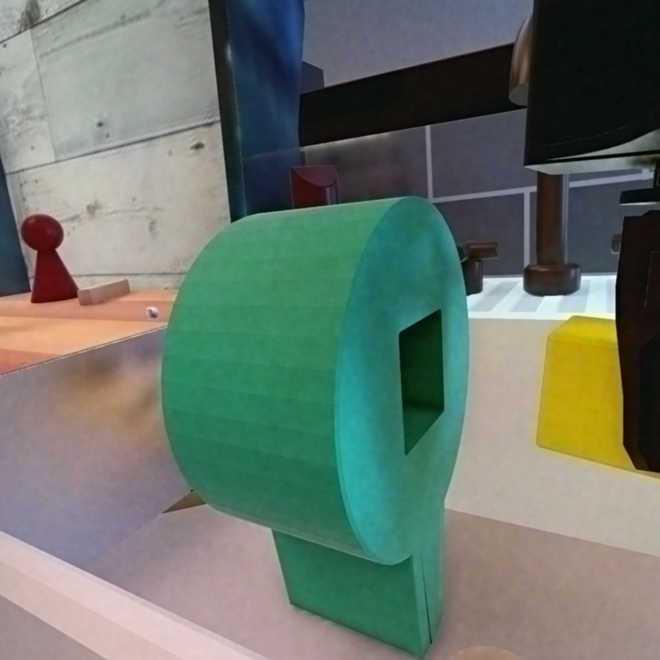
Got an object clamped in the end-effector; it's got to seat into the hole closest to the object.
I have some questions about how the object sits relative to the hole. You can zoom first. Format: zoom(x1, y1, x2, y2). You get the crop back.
zoom(280, 170, 660, 550)
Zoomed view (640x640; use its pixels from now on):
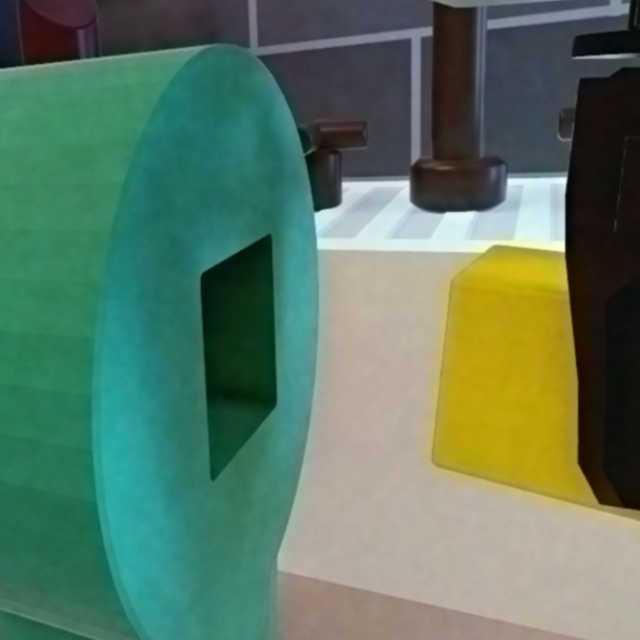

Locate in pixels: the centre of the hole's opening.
(243, 348)

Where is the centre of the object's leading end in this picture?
(461, 347)

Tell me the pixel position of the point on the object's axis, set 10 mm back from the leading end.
(535, 361)

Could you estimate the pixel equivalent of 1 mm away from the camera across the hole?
2.0

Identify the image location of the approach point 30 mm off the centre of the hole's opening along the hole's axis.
(433, 365)

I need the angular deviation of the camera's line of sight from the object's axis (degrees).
80°

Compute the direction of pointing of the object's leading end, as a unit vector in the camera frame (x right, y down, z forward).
[-0.80, -0.14, 0.58]

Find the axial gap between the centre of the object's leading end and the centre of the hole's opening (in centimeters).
3.35 cm

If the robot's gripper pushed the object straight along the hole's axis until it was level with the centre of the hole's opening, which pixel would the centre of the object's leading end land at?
(249, 330)

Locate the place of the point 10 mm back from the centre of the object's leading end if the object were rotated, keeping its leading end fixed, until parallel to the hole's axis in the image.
(537, 353)

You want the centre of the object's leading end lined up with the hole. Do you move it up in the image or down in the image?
down

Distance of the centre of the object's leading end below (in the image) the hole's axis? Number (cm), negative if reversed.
-0.31

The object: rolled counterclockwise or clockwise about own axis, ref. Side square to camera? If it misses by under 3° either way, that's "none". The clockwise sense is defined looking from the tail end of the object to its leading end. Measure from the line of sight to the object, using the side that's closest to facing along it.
counterclockwise

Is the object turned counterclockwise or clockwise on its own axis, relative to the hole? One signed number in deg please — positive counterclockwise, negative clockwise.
-2

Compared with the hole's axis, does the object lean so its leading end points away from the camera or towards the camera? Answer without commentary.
away

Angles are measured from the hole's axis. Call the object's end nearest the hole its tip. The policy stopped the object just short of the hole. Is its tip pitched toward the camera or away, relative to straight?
Its tip is pitched away from the camera.

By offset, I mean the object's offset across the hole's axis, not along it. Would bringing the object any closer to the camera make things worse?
No
